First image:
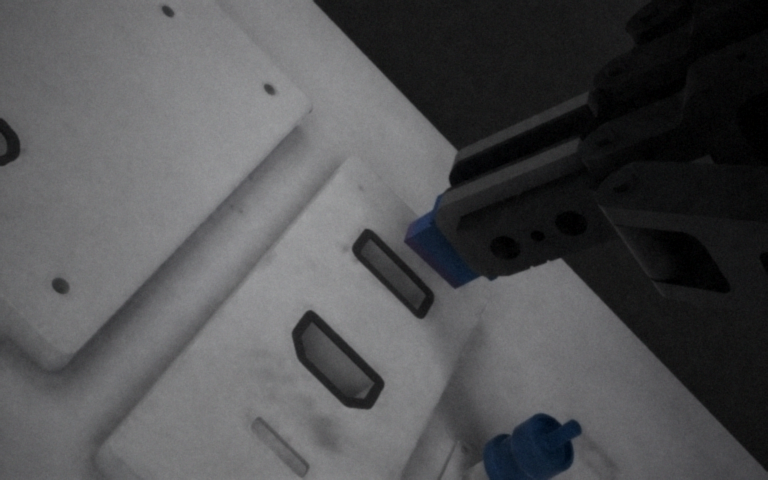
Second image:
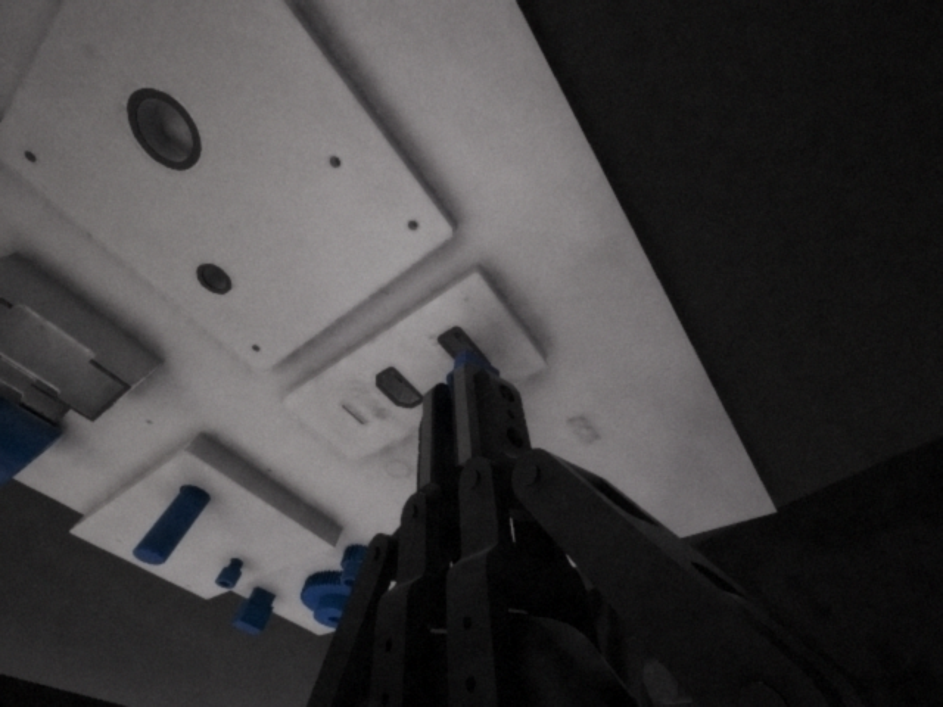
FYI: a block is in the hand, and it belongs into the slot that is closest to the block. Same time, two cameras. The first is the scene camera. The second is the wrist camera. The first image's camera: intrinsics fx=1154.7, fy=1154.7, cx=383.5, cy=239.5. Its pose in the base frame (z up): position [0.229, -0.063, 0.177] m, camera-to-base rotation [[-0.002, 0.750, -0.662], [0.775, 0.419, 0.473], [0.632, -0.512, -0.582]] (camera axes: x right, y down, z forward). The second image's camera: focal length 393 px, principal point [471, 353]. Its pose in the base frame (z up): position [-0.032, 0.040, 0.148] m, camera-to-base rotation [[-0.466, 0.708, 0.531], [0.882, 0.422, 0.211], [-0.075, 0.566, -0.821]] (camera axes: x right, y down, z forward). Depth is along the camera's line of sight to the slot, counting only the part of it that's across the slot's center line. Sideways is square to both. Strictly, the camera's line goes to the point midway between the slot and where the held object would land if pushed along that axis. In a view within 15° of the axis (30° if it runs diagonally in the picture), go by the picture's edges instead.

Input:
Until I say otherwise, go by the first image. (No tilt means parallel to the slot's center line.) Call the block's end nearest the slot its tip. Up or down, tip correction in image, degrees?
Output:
Down 6.8°

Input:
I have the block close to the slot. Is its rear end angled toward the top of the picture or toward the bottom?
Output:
Bottom

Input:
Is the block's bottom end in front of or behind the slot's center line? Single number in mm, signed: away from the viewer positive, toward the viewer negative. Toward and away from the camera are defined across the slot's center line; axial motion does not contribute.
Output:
6

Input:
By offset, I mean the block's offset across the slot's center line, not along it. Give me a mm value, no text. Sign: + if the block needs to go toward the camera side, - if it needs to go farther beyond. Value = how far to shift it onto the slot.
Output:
6

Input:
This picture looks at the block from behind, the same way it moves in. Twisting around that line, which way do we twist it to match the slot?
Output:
Clockwise.

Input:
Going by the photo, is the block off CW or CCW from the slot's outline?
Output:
It's off 11.5° CCW.
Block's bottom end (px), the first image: [432, 256]
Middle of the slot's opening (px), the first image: [394, 273]
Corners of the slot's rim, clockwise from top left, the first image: [370, 236], [427, 293], [418, 311], [359, 252]
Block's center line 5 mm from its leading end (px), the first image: [447, 248]
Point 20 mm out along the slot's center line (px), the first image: [450, 229]
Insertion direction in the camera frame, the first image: [-0.63, 0.51, 0.58]
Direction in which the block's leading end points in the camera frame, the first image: [-0.68, 0.40, 0.61]
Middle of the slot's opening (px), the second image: [464, 352]
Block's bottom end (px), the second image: [477, 363]
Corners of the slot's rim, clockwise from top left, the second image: [442, 339], [457, 330], [485, 364], [471, 372]
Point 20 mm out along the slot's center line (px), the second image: [459, 382]
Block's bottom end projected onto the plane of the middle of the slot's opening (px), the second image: [479, 352]
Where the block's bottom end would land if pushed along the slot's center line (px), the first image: [411, 273]

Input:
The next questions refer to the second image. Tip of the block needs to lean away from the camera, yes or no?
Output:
Yes

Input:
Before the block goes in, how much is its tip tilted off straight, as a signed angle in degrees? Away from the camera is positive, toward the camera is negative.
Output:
-6.8°

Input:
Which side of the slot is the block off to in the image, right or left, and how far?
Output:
Right, 6 mm

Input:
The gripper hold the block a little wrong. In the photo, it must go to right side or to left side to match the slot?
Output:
Left side

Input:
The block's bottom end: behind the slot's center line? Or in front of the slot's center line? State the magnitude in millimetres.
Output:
1 mm in front
